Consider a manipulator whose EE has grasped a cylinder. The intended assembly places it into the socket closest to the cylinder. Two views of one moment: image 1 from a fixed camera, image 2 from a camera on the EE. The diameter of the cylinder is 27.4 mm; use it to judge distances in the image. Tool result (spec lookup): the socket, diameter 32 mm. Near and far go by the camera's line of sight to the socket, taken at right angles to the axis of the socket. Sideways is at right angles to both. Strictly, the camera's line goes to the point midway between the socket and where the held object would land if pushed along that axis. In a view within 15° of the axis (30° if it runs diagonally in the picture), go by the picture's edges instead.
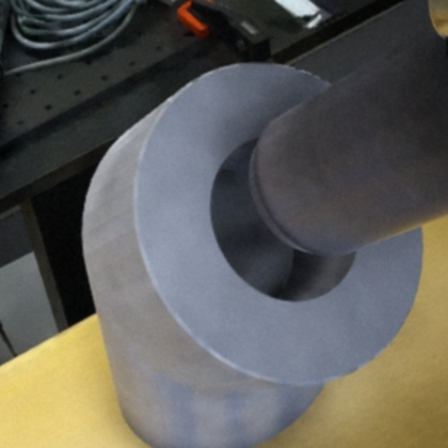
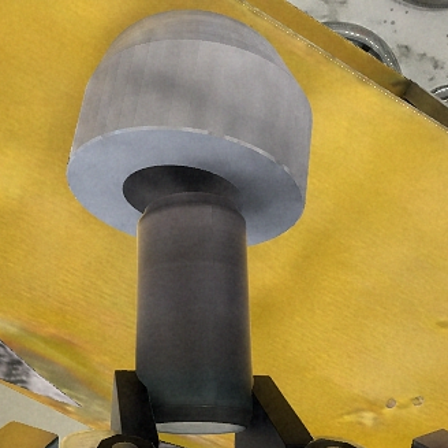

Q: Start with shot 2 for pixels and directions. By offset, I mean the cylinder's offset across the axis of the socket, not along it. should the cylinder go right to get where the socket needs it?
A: no
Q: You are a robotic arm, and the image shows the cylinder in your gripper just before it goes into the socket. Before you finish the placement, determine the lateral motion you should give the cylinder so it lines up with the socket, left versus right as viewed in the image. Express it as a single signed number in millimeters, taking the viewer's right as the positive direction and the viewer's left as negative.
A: -2.8 mm
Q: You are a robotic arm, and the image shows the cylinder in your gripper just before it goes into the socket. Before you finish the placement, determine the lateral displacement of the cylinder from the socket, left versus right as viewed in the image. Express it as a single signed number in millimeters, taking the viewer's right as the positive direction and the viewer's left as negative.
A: +2.8 mm
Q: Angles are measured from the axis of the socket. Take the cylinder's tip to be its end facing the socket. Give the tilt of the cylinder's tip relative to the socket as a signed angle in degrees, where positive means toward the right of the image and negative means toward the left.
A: -9°
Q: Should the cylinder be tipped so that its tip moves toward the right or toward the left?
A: Its tip should move toward the right.
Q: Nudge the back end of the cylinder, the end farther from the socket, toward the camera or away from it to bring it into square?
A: Toward the camera
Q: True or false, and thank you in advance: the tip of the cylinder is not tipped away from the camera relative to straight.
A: True
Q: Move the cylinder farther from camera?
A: Yes
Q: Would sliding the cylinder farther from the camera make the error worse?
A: No
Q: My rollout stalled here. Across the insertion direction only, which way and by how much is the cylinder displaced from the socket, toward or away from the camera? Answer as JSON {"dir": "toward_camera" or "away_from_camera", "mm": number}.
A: {"dir": "toward_camera", "mm": 2.5}
